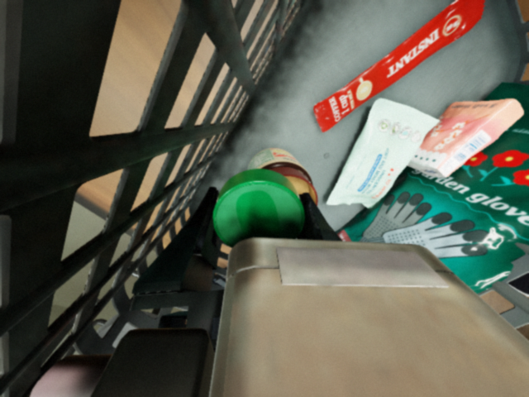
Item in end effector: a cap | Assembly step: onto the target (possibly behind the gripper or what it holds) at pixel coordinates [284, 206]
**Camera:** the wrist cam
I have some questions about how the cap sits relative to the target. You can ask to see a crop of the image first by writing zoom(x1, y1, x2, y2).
zoom(140, 100, 380, 340)
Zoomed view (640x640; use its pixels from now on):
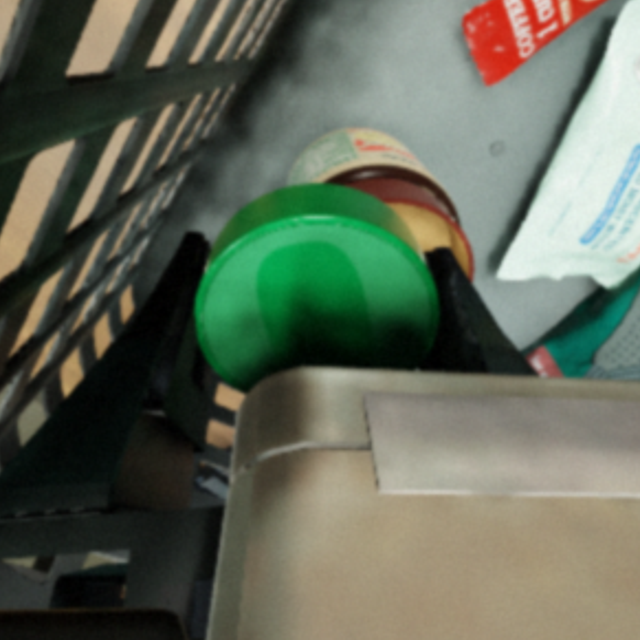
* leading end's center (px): (317, 286)
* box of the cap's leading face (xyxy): [207, 183, 423, 367]
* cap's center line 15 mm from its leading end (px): (318, 315)
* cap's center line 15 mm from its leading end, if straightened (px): (320, 315)
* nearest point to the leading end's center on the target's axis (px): (385, 289)
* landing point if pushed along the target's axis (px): (316, 281)
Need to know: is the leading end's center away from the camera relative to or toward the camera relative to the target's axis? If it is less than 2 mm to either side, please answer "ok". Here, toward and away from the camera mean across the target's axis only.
toward
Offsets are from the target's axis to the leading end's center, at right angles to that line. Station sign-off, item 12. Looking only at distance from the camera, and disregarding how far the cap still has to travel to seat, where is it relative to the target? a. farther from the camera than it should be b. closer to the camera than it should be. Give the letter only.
b
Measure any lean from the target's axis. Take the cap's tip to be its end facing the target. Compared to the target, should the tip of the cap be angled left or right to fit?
Left.
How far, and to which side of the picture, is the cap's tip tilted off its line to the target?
2.1° to the right
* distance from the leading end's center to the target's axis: 22 mm
